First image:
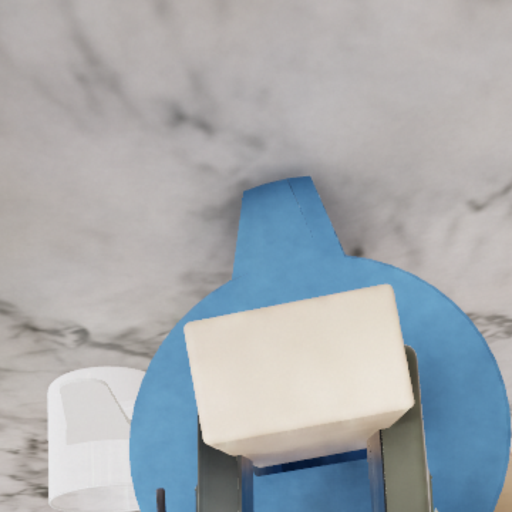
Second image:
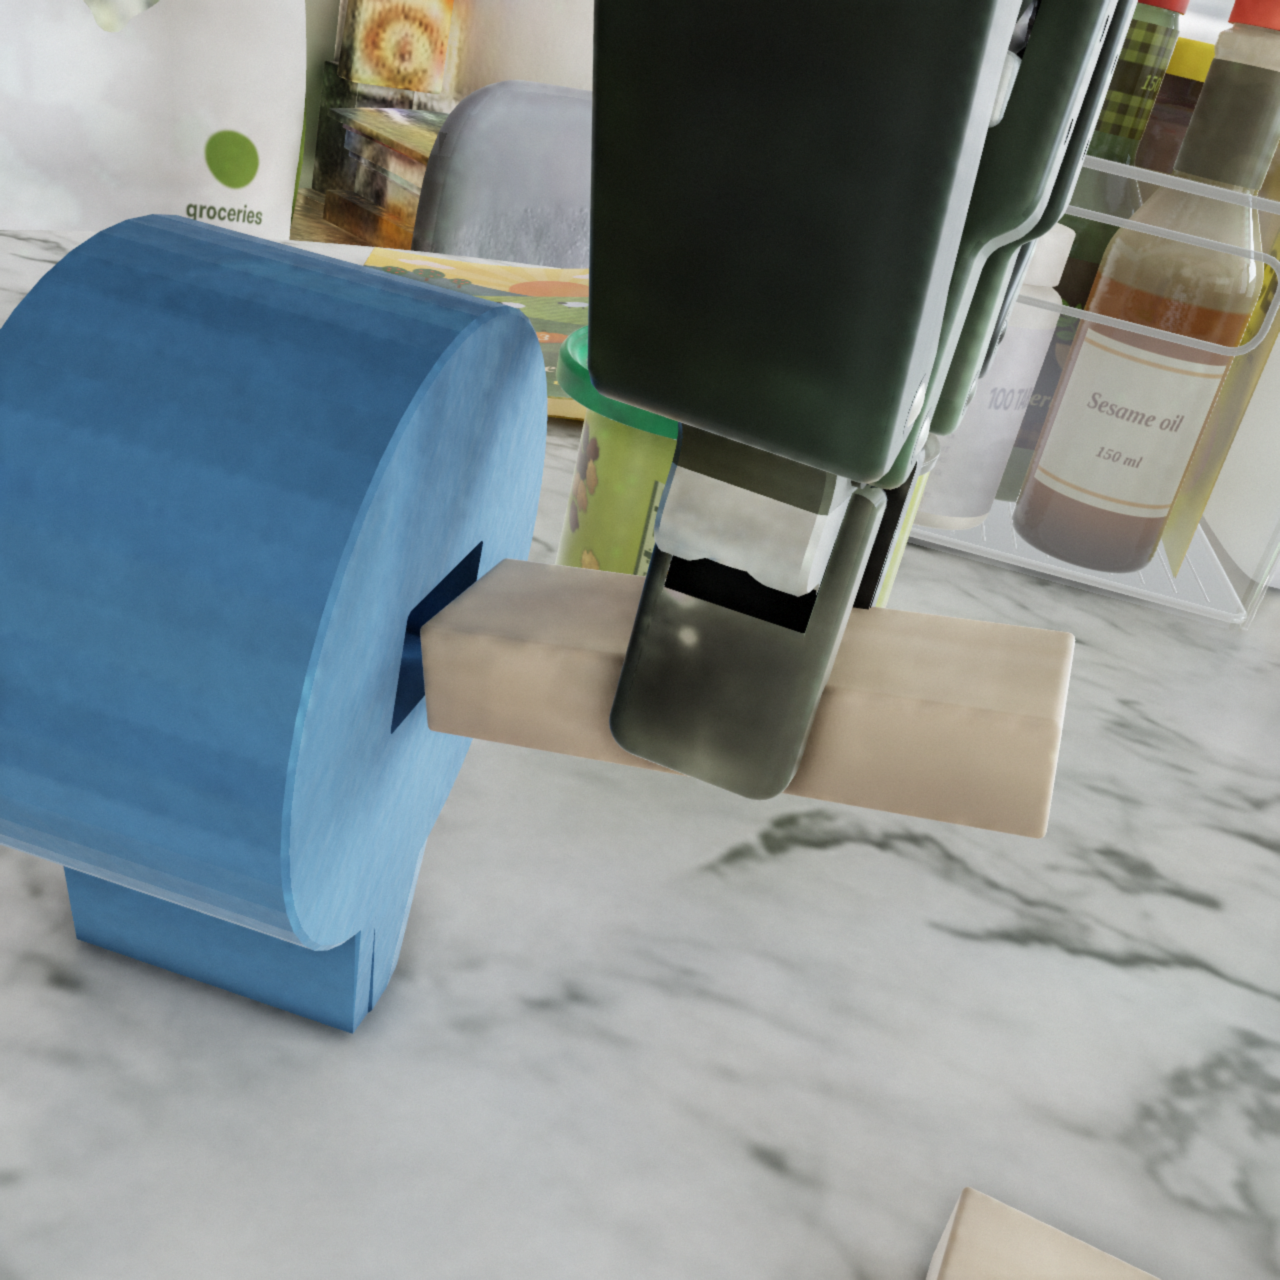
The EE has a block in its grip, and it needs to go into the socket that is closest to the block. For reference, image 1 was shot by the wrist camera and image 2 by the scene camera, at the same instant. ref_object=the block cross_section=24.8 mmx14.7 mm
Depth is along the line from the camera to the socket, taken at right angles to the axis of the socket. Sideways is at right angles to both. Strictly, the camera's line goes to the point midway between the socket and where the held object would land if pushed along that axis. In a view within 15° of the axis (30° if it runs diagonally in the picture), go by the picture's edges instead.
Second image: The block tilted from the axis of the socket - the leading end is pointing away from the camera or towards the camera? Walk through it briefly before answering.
If it were straight, the block would be seen about 76° from end-on
It's seen about 65° from end-on
Its rear end leans 76 - 65 = 11° towards the camera, so its leading end points away from the camera
Answer: Away

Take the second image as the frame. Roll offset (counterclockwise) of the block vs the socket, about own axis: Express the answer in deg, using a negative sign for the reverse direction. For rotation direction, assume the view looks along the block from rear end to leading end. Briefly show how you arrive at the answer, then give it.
Across its leading end, its midline runs from [462, 588] to [469, 689]
Matched to the socket, that would run from [463, 588] to [468, 690]
So it's rolled about 2° counterclockwise
Answer: 2

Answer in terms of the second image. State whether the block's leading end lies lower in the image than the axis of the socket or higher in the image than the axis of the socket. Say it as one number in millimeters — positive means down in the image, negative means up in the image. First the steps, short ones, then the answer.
Leading end at [465, 640], socket at [439, 632]
Gap along the axis ≈ 3.7 mm
Pushed straight in, it lands at [439, 632]
Its miss has a component of 0.7 px up in the image
Scale that way ≈ 7.59 px/mm
Offset = 0.7 / 7.59 = 0.1 mm
Answer: -0.1

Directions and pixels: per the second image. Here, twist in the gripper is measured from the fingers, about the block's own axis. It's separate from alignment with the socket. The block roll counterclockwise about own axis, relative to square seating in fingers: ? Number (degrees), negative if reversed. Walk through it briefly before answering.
Across its leading end, its midline runs from [462, 588] to [469, 689]
Square in the fingers, that would run from [465, 586] to [465, 692]
So it's rolled about 8° counterclockwise
Answer: 8

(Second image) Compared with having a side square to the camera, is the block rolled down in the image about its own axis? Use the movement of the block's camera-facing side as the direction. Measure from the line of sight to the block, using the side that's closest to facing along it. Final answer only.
Yes

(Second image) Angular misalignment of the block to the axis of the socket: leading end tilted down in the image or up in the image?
Down

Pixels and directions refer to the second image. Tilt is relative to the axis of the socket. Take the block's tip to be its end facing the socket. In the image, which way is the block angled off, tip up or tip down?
Tip down

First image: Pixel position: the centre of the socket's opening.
[309, 429]

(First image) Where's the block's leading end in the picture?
[306, 425]

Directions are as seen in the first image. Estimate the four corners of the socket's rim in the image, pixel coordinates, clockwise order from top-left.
[245, 403], [365, 381], [377, 456], [254, 477]

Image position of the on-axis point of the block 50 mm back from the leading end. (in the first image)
[302, 394]

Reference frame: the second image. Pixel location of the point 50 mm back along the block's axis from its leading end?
[841, 698]

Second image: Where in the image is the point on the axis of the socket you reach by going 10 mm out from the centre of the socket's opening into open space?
[510, 654]

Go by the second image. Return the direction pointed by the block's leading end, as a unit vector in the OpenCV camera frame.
[-0.94, -0.14, 0.31]

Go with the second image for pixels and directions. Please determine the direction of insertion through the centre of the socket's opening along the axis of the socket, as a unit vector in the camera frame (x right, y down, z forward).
[-0.95, -0.29, 0.12]

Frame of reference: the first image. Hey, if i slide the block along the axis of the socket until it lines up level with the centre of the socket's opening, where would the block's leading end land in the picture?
[309, 430]

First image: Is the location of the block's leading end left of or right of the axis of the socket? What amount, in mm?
Left, 0.1 mm
